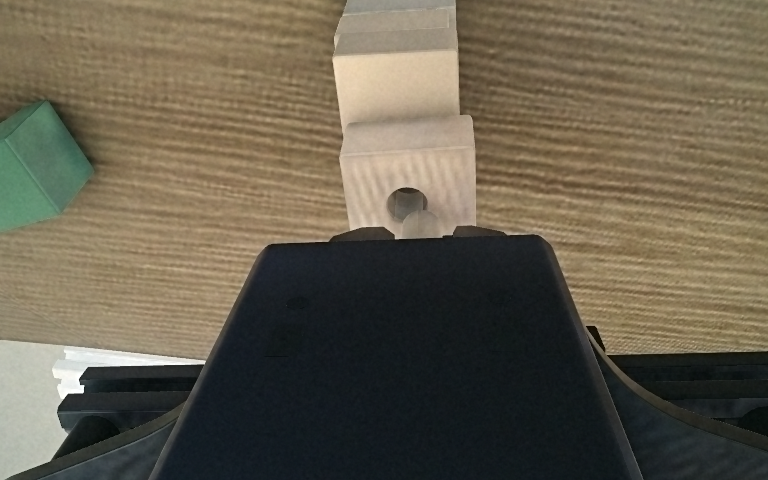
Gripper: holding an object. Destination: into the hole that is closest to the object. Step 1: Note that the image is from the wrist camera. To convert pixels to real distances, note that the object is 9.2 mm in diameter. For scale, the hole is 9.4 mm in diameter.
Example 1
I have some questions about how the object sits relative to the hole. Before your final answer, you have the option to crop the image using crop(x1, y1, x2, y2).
crop(370, 170, 490, 290)
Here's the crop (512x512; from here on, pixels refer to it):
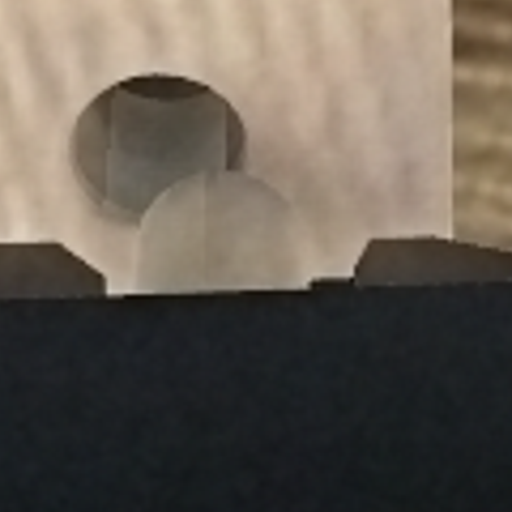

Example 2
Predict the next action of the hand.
Swing the object's rear end 15° further from the camera, pivoting on its leading end. Shift the object 3.6 mm to the left and 3.6 mm nearer to the camera. Then slide it straight in.
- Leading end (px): (220, 247)
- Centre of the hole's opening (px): (159, 154)
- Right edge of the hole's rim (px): (248, 158)
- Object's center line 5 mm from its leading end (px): (220, 280)
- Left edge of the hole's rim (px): (71, 150)
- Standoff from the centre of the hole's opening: 3.5 mm
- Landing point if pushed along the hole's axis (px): (221, 211)
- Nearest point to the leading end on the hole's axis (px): (157, 189)
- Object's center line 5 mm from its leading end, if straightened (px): (218, 302)
